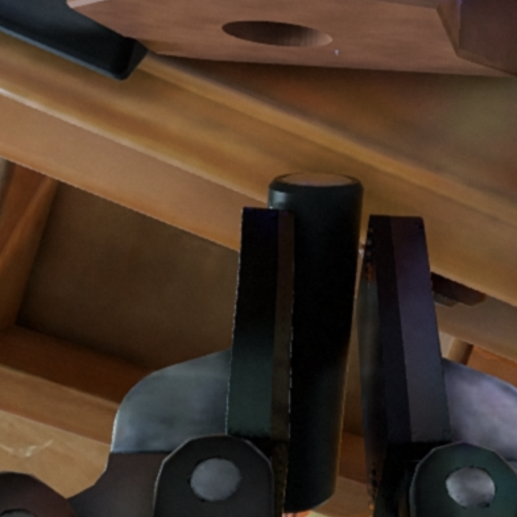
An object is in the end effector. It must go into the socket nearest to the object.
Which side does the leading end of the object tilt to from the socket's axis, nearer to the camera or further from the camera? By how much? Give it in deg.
Nearer, 14°
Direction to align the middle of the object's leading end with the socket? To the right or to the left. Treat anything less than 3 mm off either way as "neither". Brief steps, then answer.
Leading end at [317, 177], socket at [277, 34]
Gap along the axis ≈ 19.2 mm
Pushed straight in, it lands at [324, 40]
Its miss has a component of 46.9 px to the right
Scale that way ≈ 7.22 px/mm
Offset = 46.9 / 7.22 = 6.5 mm
Final answer: Left
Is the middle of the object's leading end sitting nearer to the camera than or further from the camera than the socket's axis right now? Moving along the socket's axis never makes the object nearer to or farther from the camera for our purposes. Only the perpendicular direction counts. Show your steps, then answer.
Leading end at [317, 177], socket at [277, 34]
Gap along the axis ≈ 19.2 mm
Pushed straight in, it lands at [324, 40]
Its miss has a component of 2.9 px further from the camera
Scale that way ≈ 1.6 px/mm
Offset = 2.9 / 1.6 = 1.8 mm
Final answer: Further
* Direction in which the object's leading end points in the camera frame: [0.06, -0.96, -0.26]
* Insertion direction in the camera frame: [0.05, -1.00, -0.02]
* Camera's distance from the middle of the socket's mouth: 13.4 cm
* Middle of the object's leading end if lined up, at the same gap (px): [270, 174]
